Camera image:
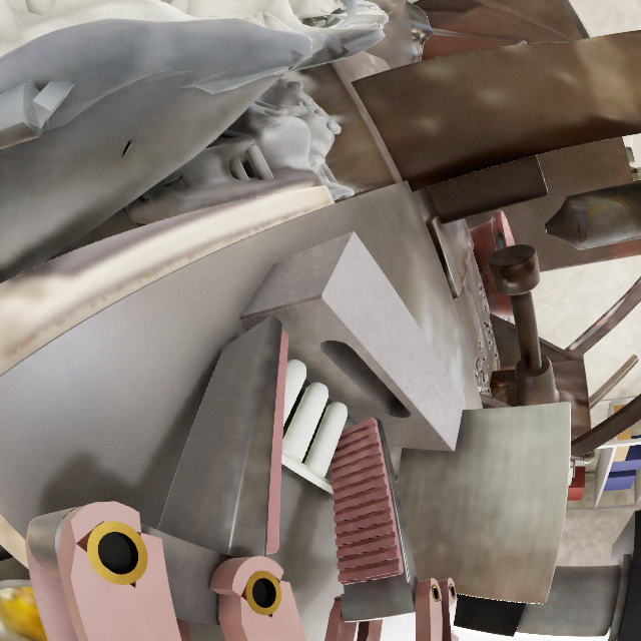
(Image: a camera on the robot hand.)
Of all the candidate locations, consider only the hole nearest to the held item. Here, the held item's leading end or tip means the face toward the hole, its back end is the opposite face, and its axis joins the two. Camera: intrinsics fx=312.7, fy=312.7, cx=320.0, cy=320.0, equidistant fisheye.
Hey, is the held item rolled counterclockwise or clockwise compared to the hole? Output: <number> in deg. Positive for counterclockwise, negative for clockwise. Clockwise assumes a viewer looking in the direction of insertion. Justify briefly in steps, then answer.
Across its leading end, its midline runs from (266, 332) to (344, 410)
Matched to the hole, that would run from (266, 332) to (343, 410)
So it's rolled about 0°
=> 0
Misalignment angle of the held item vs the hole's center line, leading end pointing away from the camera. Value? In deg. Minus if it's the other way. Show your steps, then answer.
If it were straight, the held item would be seen about 67° from end-on
It's seen about 62° from end-on
Its back end leans 67 - 62 = 5° toward the camera, so its leading end points away from the camera
=> 5
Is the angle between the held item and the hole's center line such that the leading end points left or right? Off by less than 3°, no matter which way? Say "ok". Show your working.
Leading end at (309, 376)
20 mm back along its center line: (286, 425)
If it were straight, that would be at (286, 427)
The difference has a component of 0.4 px right
At about 3.09 px/mm, that's 0.4 / 3.09 = 0.1 mm
Its back end leans asin(0.1 / 20) = 0° that way
=> ok
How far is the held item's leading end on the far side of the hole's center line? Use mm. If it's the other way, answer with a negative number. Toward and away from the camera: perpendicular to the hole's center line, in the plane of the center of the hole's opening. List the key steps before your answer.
Leading end at (309, 376), hole at (371, 385)
Gap along the axis ≈ 2.4 mm
Pushed straight in, it lands at (311, 370)
Its miss has a component of 7.2 px away from the camera
Scale that way ≈ 1.21 px/mm
Offset = 7.2 / 1.21 = 6.0 mm
=> 6.0
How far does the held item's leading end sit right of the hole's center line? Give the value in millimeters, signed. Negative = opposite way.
-20.8
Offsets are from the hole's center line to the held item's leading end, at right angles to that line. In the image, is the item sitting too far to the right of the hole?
No
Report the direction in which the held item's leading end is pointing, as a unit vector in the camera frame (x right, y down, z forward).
[0.34, -0.70, 0.62]
